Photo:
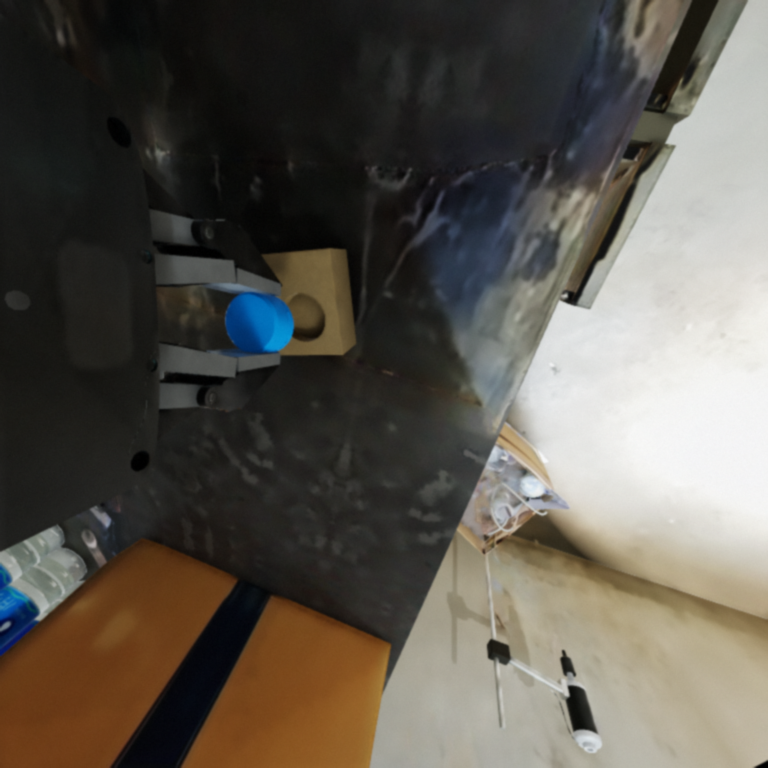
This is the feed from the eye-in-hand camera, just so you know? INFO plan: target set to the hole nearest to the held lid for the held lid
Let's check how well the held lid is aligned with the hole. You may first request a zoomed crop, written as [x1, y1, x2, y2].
[210, 260, 340, 390]
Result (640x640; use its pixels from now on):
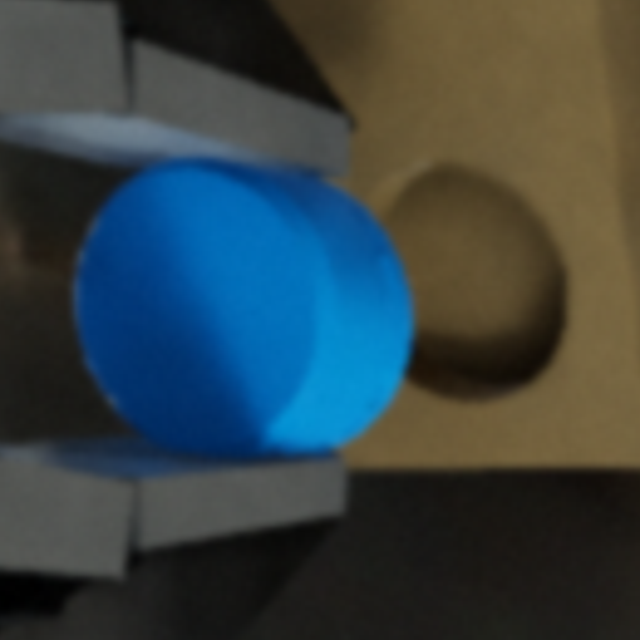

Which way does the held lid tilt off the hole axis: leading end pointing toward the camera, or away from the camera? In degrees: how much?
Away, 3.9°

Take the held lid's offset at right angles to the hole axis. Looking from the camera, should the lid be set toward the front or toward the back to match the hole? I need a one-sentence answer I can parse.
It should be set toward the back.

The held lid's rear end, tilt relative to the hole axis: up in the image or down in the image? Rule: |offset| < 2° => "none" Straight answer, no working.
Up

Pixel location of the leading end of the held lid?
(288, 315)

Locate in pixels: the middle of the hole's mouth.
(455, 286)

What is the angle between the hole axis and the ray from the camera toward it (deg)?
29.2°

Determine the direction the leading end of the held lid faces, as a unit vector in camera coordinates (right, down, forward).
[0.22, -0.16, 0.96]

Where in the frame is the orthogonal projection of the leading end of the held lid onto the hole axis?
(294, 349)

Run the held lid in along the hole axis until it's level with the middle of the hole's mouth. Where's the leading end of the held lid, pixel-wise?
(452, 257)
